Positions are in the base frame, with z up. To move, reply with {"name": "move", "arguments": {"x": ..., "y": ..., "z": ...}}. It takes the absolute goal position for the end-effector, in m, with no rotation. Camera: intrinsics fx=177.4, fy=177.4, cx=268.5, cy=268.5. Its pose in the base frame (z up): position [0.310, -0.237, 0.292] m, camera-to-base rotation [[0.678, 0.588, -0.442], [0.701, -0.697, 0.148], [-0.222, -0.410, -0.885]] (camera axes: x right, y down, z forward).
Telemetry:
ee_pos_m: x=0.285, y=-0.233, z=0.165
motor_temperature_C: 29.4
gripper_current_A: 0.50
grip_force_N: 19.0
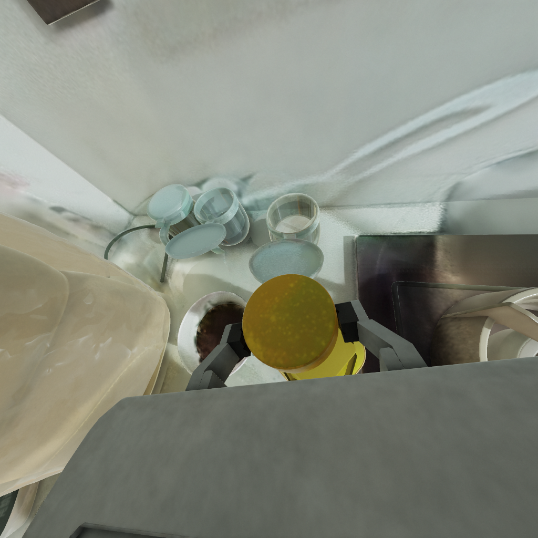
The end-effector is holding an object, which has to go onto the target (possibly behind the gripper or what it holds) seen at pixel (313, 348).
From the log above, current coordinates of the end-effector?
x=0.285, y=-0.233, z=0.165
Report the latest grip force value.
19.0 N
